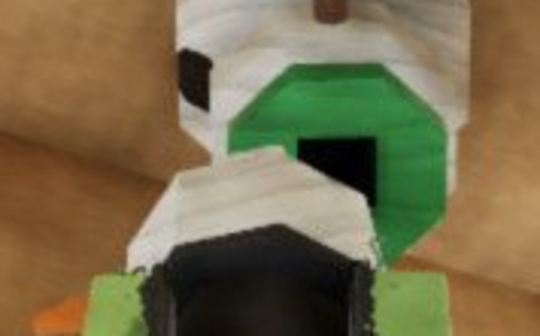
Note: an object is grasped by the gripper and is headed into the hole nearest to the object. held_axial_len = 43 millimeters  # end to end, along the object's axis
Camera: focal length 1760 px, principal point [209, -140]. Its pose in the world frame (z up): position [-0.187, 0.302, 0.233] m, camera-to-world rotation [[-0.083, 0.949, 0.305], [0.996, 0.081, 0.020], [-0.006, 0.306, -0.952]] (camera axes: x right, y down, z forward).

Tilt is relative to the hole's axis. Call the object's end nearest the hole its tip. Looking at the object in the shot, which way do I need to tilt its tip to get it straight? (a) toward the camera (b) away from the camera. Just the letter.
b
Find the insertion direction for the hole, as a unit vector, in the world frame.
[0.00, 0.00, -1.00]
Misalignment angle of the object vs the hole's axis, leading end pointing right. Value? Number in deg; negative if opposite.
1
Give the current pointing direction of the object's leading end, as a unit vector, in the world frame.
[-0.07, 0.00, -1.00]
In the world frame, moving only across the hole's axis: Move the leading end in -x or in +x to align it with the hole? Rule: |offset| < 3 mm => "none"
+x
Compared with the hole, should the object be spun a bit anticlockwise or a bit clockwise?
clockwise
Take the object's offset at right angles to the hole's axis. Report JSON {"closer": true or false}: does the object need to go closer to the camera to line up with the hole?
{"closer": false}
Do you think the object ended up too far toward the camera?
Yes
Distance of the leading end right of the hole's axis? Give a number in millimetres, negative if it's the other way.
-9
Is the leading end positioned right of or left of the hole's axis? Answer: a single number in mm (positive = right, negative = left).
-9
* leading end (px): [256, 170]
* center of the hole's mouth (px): [337, 178]
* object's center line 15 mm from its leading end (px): [258, 250]
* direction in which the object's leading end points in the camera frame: [0.01, -0.38, 0.93]
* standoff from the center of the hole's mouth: 8 mm
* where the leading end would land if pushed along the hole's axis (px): [254, 134]
